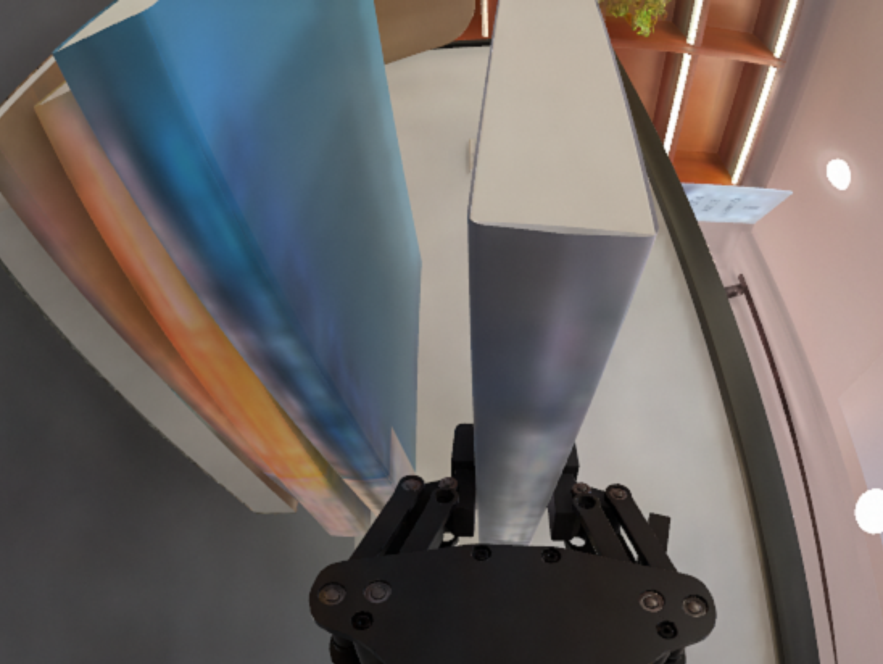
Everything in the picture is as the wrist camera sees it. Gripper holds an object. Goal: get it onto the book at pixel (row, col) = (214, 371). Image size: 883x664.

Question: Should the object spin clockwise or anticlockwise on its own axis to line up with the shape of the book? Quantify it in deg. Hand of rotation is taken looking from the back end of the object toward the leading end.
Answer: clockwise, 1 degree
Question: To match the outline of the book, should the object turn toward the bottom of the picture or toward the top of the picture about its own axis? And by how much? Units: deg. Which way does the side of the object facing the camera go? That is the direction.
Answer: up, 1 degree
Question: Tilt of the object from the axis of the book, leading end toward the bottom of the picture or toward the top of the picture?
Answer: up
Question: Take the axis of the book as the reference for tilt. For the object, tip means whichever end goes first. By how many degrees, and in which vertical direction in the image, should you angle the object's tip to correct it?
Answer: 6° down
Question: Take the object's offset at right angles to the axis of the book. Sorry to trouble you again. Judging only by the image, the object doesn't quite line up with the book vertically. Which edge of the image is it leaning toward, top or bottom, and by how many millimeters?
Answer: Bottom, 30.2 mm
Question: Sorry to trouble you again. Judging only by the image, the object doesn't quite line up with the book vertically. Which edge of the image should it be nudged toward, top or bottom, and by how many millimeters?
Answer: Top, 30.2 mm
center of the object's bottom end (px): (490,283)
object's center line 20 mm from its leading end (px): (543,286)
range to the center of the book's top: 20.3 cm
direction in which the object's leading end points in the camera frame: [-1.00, -0.05, -0.03]
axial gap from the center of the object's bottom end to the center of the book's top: 43.2 mm
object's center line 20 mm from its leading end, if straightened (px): (543,280)
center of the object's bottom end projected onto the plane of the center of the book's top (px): (377,292)
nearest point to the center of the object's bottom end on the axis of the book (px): (485,204)
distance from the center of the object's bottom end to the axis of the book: 30.2 mm
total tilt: 6 degrees
